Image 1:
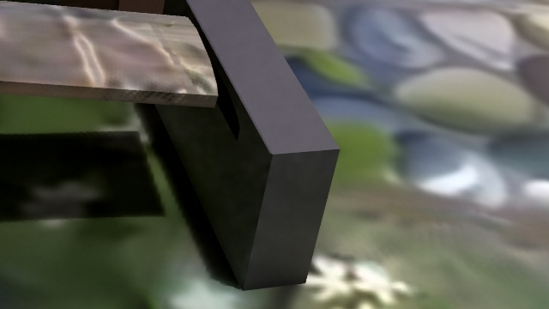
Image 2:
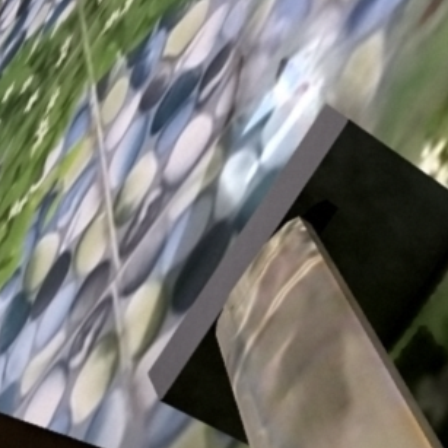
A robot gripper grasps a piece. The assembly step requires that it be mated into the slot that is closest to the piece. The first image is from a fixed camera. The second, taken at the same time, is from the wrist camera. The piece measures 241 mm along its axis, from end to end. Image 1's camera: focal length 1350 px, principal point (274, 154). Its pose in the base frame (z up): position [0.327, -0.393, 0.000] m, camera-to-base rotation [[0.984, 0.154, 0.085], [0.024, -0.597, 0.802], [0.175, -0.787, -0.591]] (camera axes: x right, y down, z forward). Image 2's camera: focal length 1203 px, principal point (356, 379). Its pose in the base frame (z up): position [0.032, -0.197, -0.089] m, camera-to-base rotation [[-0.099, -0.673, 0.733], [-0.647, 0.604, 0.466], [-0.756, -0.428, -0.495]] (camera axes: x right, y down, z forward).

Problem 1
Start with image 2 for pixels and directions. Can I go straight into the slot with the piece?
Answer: No. Tilt the piece's tail end 7° right, pivoting on its leading end. Move the piece 10.1 mm right and 2.2 mm up in the image. Then push it straight in.
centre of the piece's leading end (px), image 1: (200, 55)
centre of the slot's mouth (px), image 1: (216, 85)
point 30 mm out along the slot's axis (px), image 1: (128, 90)
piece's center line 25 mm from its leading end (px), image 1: (127, 50)
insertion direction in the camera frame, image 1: [0.92, -0.07, 0.37]
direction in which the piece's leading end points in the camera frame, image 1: [0.92, 0.04, 0.38]
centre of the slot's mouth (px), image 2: (284, 262)
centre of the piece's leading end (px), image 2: (257, 276)
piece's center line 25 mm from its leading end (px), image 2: (269, 304)
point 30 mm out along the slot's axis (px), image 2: (312, 294)
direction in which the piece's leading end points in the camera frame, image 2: [-0.21, -0.41, 0.89]
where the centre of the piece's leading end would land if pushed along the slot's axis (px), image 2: (254, 272)
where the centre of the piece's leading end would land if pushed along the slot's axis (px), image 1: (212, 55)

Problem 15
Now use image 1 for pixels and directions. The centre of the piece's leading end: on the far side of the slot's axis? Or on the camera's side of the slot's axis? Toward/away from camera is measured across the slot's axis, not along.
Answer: far side

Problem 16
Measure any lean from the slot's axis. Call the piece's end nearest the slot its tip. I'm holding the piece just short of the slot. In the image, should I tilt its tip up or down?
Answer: Up

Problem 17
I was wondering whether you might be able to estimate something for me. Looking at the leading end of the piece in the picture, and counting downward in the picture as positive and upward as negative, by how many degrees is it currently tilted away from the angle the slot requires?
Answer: +7°
